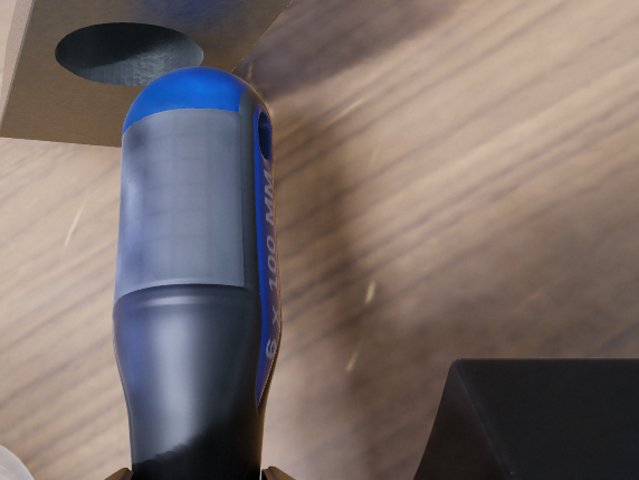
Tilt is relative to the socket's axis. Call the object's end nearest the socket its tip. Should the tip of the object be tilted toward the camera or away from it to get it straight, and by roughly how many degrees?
Toward the camera, 5°
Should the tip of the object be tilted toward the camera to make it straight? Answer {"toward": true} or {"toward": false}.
{"toward": true}
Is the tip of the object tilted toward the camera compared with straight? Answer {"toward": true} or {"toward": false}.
{"toward": false}
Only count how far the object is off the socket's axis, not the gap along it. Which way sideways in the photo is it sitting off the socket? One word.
right
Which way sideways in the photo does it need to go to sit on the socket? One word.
left
